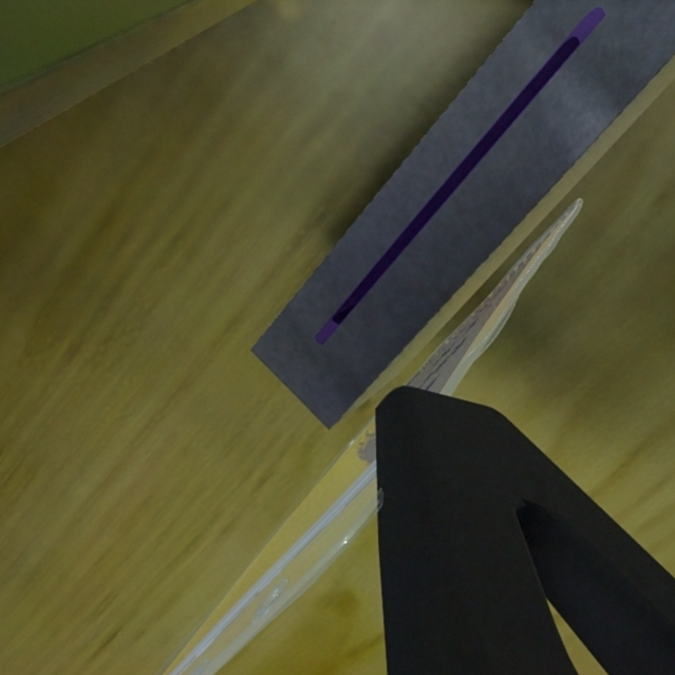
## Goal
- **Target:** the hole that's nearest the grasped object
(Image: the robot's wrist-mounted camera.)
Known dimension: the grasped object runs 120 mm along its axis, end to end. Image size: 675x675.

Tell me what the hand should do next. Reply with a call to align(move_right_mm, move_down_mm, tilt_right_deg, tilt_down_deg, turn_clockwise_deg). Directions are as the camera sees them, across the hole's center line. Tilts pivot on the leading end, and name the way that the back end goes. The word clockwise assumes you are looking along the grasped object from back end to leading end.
align(-4.4, -26.9, -4, -4, 0)
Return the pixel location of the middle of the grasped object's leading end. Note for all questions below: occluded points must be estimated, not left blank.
[456, 332]
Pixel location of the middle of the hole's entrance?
[444, 192]
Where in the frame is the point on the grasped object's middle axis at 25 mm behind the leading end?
[419, 379]
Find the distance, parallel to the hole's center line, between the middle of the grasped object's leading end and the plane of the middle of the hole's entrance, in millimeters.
5 mm
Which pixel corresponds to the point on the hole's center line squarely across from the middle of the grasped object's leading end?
[436, 195]
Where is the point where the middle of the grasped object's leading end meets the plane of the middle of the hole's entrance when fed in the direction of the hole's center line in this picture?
[463, 326]
